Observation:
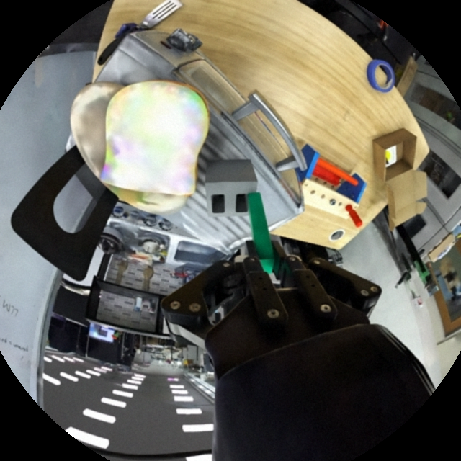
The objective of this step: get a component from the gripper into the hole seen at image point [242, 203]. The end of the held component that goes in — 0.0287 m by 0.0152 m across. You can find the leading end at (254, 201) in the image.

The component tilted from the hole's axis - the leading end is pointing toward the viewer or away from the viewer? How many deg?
0°
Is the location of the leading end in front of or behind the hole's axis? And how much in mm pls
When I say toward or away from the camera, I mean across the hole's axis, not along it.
0 mm
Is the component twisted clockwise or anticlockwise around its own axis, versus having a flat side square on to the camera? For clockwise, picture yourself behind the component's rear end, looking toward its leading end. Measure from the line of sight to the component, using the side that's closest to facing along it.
Clockwise
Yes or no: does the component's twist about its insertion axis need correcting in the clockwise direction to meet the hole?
Yes
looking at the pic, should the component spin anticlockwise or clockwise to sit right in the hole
clockwise
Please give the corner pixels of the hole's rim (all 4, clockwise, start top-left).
(236, 194), (249, 193), (247, 212), (235, 212)
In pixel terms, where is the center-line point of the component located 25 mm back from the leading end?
(256, 216)
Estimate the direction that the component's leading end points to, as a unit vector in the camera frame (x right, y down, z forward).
[-0.02, -0.76, 0.65]
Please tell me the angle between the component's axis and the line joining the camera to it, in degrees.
41
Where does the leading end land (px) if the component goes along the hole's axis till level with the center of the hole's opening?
(254, 201)
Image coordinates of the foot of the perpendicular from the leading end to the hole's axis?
(242, 204)
